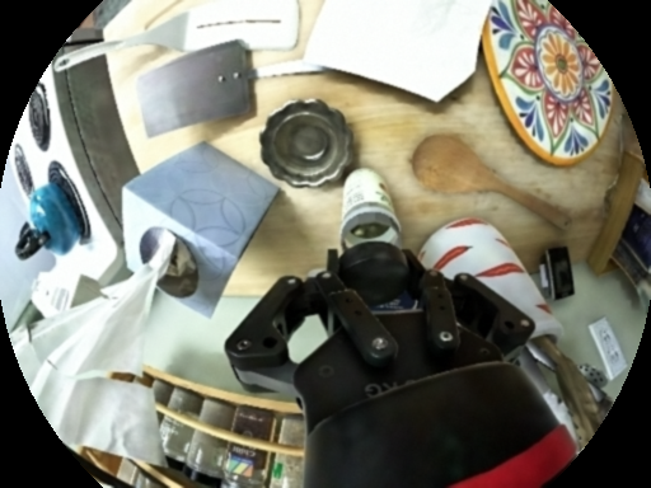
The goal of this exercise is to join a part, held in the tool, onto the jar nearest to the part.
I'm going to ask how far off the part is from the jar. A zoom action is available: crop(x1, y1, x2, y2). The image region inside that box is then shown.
crop(320, 200, 450, 330)
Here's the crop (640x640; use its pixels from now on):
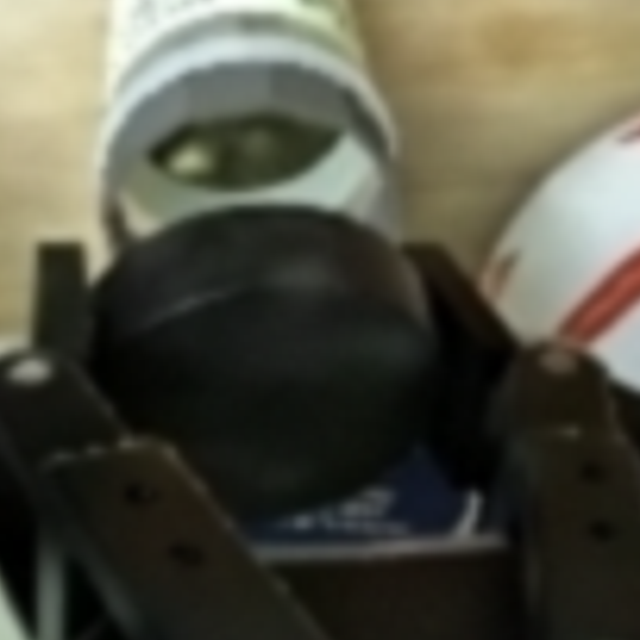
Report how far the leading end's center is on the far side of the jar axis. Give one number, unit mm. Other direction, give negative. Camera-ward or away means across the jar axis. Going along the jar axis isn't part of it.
8.9
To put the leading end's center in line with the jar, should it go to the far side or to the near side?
Near side
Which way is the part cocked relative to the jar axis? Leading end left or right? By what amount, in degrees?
Left, 4.4 deg
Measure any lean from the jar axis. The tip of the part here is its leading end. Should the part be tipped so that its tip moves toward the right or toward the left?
Its tip should move toward the right.
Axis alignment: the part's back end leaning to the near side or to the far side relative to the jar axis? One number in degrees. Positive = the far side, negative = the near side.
2.5
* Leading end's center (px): (248, 340)
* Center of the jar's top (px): (253, 227)
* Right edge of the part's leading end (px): (423, 313)
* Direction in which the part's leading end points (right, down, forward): [0.01, -0.64, 0.77]
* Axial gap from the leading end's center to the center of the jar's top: 14.8 mm
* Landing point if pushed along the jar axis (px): (243, 273)
